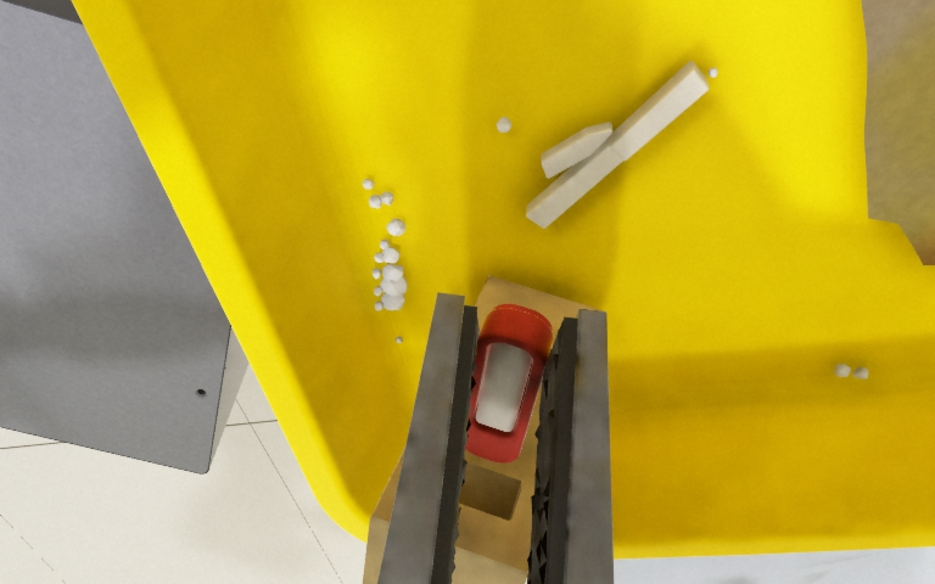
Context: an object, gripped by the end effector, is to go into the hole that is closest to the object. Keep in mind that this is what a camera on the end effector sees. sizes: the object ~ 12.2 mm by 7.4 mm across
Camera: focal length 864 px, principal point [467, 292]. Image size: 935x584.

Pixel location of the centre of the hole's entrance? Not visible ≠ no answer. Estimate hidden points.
[482, 488]
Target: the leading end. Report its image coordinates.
[490, 444]
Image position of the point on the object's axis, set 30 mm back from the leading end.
[512, 353]
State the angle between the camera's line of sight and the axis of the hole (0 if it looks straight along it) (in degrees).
37 deg
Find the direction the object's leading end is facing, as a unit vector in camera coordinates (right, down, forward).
[-0.10, 0.64, 0.76]
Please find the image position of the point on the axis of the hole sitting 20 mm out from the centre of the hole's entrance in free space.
[498, 424]
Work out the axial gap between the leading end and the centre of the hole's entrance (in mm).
12 mm
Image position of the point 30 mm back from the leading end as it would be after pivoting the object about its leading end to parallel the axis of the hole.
[517, 334]
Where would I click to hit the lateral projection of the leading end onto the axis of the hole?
[491, 452]
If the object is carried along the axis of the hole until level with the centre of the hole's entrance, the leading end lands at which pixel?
[481, 481]
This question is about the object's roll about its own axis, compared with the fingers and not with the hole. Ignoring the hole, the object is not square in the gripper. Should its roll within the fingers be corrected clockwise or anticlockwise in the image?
Anticlockwise
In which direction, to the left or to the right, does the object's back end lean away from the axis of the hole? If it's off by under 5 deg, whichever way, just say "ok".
ok
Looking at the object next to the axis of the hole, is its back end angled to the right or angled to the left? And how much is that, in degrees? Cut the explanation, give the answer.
0 deg
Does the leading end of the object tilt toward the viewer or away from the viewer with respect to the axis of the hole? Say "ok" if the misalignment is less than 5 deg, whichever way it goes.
Away
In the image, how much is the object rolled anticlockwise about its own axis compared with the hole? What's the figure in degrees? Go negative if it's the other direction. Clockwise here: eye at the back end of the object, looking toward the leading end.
2
